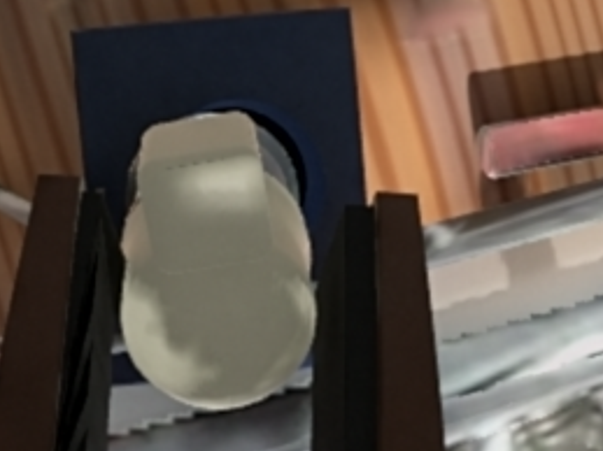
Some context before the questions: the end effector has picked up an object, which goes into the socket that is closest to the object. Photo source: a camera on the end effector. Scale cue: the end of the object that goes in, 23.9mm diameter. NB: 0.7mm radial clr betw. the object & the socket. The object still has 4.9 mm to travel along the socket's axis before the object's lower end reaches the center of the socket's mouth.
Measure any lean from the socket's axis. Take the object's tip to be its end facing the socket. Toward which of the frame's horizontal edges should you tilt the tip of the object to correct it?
Toward the bottom edge

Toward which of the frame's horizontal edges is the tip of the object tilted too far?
Toward the top edge

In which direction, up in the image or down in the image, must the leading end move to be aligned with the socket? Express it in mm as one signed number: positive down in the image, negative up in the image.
-1.1

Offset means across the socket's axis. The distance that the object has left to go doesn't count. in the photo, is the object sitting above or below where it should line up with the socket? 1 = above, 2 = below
2

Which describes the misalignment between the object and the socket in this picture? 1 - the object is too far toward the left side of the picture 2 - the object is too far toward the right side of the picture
1

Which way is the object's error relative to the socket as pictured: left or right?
Left

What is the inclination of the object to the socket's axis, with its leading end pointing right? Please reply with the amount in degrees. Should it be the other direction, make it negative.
0

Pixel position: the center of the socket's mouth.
(238, 186)

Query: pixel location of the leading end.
(212, 195)

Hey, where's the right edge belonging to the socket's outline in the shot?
(325, 187)

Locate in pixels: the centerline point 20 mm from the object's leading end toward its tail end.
(215, 254)

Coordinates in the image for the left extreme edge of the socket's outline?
(151, 186)

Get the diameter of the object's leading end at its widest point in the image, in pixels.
171

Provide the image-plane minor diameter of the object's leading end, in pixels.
158

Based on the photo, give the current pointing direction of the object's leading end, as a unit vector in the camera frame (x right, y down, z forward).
[0.01, -0.45, 0.89]

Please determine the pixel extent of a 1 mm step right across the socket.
6.9

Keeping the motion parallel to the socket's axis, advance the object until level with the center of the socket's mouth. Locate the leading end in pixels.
(211, 194)

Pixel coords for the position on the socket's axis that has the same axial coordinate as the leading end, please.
(240, 187)
